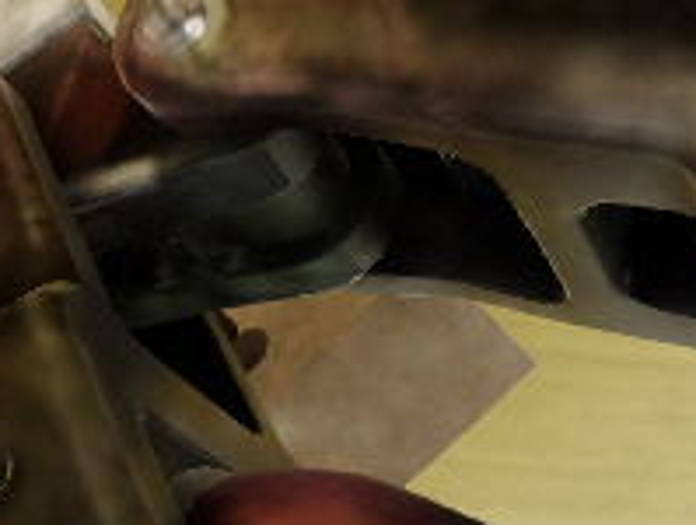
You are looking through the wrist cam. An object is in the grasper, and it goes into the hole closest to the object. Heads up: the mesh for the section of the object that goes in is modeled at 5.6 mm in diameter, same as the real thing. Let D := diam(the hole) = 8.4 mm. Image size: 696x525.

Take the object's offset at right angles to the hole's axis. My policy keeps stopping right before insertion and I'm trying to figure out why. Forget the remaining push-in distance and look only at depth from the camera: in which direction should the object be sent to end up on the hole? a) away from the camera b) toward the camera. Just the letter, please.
a
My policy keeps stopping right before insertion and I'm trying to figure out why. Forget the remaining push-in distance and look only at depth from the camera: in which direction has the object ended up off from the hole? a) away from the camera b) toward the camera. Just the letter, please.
b
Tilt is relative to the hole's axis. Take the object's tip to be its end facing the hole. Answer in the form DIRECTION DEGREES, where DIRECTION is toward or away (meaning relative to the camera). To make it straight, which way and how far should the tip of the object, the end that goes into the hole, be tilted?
toward 16
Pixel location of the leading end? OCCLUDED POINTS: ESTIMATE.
(221, 336)
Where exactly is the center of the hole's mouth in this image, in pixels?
(243, 352)
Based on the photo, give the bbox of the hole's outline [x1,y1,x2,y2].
[219, 327, 268, 378]
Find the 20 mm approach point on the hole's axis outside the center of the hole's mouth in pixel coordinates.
(152, 271)
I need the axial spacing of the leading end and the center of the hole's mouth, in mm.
6.0 mm
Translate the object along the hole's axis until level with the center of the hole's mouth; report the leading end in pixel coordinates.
(247, 359)
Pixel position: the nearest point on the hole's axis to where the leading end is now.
(217, 329)
